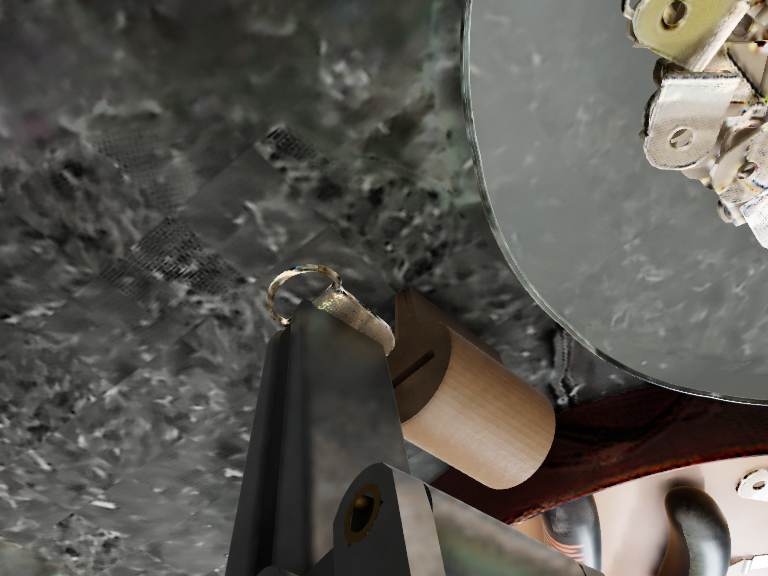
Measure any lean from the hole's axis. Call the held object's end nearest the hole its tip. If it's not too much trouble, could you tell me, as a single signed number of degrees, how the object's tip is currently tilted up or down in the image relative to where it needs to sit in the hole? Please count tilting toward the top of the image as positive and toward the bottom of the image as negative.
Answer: -5°

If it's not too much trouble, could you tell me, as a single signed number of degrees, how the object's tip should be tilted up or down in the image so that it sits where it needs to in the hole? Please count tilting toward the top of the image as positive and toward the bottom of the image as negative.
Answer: +5°

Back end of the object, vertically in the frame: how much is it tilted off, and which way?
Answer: 5°, up

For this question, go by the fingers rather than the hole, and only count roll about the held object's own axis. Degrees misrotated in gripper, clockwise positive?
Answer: +7°
